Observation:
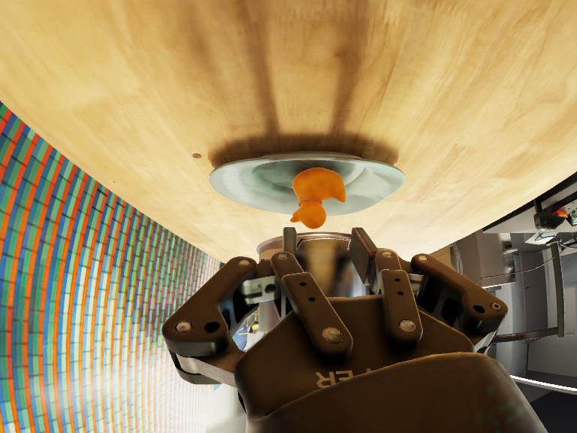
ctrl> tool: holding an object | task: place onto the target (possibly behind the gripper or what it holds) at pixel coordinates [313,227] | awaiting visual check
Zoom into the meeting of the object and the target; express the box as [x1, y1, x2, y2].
[210, 150, 410, 350]
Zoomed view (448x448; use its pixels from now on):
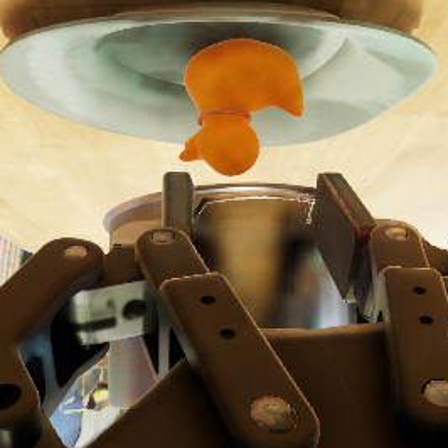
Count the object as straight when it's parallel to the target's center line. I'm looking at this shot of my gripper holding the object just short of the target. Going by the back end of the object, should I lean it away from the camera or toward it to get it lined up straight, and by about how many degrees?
Away from the camera, 3°
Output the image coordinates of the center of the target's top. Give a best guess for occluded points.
[230, 172]
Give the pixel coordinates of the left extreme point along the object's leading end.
[104, 226]
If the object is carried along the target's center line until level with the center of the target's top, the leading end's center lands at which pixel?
[230, 172]
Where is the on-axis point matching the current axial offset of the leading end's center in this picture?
[231, 222]
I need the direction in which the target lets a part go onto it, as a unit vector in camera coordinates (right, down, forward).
[0.02, -0.95, 0.33]
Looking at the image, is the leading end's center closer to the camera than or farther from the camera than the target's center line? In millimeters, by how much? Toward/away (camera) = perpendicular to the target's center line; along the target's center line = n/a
Can't tell exactly from this view: somewhere between 8.0 mm closer and 2.0 mm farther. I'd look again from closer, or from another side.
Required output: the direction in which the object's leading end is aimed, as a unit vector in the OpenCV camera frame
[-0.01, -0.92, 0.38]
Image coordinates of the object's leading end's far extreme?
[230, 249]
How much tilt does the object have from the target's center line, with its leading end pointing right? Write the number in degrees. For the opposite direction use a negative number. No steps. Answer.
-2
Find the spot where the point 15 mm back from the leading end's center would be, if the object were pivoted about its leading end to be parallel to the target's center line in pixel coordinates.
[230, 261]
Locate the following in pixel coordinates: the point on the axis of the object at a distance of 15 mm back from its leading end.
[231, 261]
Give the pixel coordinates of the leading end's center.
[230, 222]
